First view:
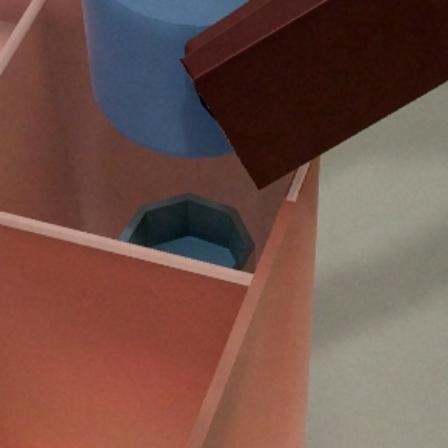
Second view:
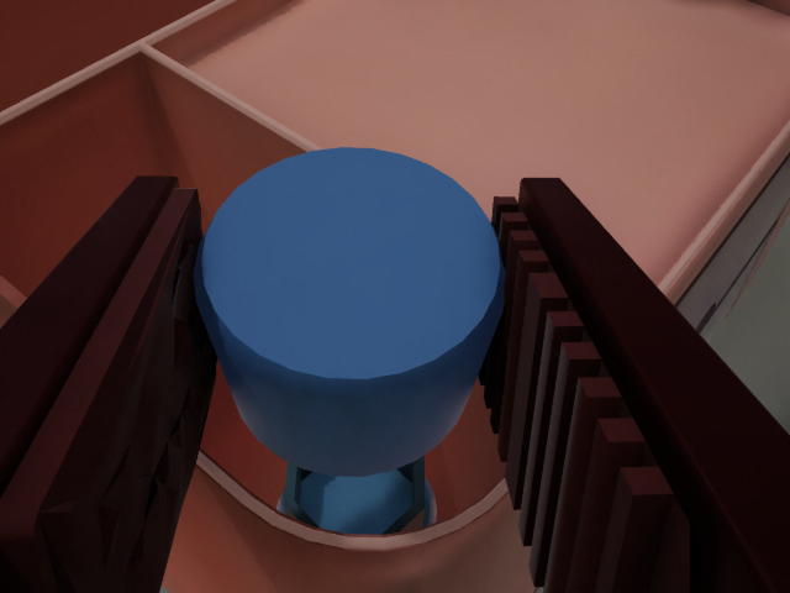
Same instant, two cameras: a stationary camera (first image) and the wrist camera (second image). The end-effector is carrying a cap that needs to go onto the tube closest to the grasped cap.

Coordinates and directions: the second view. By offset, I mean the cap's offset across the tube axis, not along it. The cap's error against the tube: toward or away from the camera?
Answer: Toward
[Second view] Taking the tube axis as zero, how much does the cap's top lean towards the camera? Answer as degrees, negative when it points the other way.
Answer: 3.9
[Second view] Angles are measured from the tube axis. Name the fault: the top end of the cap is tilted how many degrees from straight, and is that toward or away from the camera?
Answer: 3.9 degrees toward the camera
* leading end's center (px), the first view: (191, 94)
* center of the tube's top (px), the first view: (185, 243)
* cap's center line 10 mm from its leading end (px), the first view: (193, 32)
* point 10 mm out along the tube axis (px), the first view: (183, 197)
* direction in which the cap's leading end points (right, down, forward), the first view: [-0.09, 0.56, 0.82]
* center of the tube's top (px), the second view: (355, 478)
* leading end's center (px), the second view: (352, 372)
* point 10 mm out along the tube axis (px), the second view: (355, 442)
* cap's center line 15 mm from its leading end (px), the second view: (352, 290)
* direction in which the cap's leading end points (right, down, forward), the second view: [-0.05, 0.59, 0.81]
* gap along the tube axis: 0.0288 m
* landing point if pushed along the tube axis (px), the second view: (354, 490)
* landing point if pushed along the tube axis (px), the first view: (197, 240)
